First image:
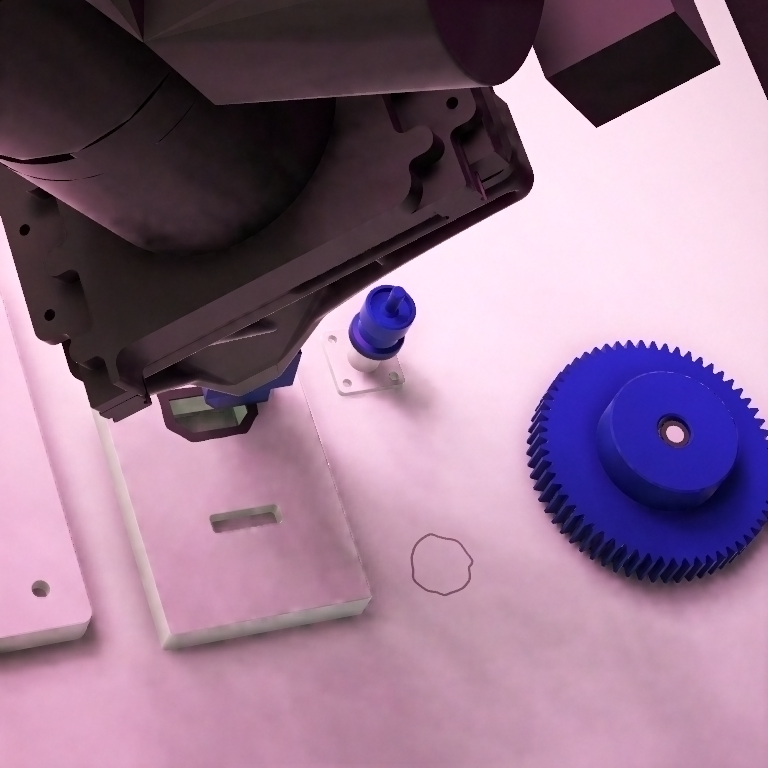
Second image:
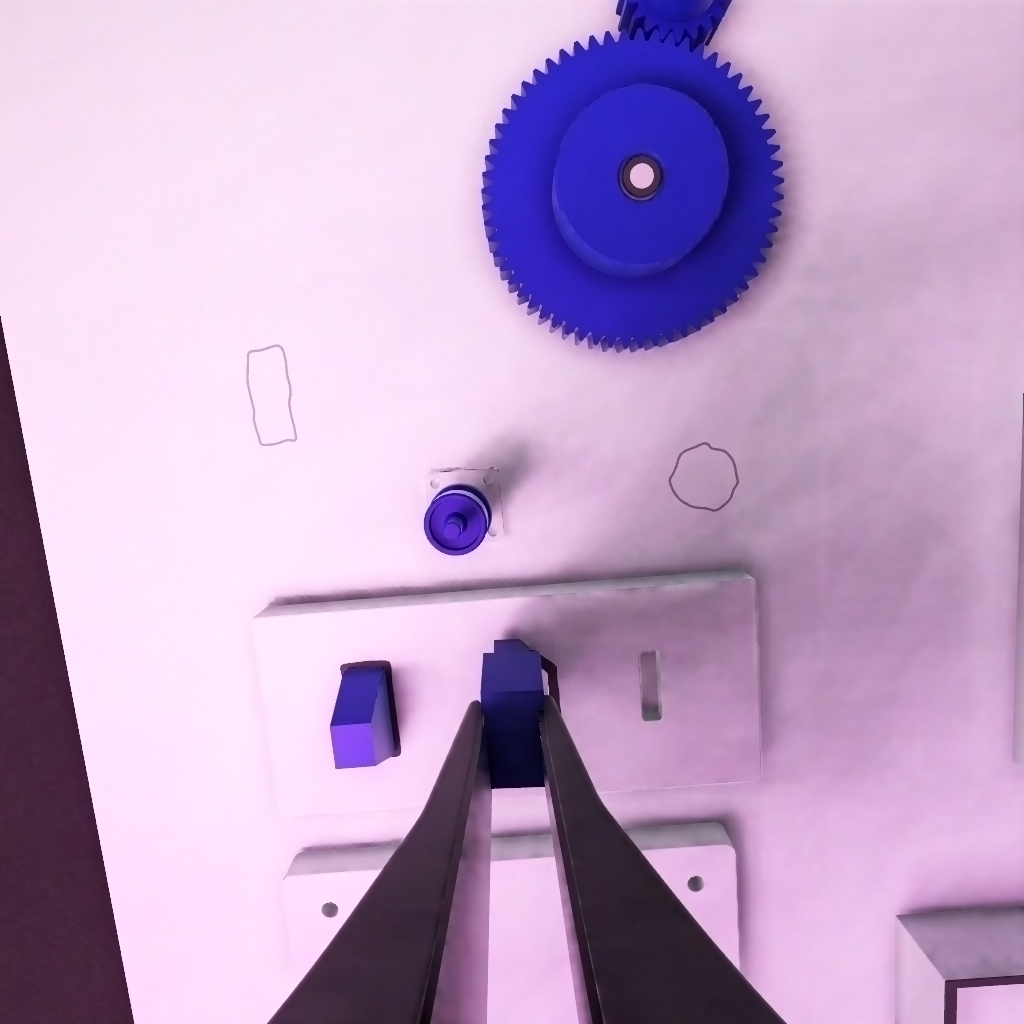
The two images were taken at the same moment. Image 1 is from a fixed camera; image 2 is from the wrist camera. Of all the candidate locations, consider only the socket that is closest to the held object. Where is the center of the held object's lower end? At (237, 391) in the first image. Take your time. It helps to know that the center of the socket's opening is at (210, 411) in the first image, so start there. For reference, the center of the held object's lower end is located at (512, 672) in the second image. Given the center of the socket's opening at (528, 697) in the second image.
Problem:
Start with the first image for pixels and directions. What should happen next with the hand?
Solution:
Swing the held object's rear end 5.0° to the right and 4.1° further from the camera, pivoting on its leading end. Shift the held object 3.8 mm to the left and 7.0 mm nearer to the camera. Then guide it straight in.
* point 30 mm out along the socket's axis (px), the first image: (239, 348)
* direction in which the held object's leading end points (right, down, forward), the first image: [-0.16, 0.46, 0.87]
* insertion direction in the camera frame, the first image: [-0.27, 0.48, 0.83]
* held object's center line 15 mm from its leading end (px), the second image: (513, 708)
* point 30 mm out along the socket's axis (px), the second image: (532, 765)
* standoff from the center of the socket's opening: 2.1 mm
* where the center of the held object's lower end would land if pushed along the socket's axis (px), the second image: (512, 668)
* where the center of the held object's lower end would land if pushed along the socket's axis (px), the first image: (235, 395)
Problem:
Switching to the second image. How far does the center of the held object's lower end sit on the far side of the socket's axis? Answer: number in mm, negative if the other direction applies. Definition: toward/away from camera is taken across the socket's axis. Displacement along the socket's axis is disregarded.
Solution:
-7.1
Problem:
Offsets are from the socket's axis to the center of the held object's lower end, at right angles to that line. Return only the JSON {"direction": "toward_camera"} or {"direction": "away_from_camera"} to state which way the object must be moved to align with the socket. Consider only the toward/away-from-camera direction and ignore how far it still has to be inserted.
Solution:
{"direction": "away_from_camera"}
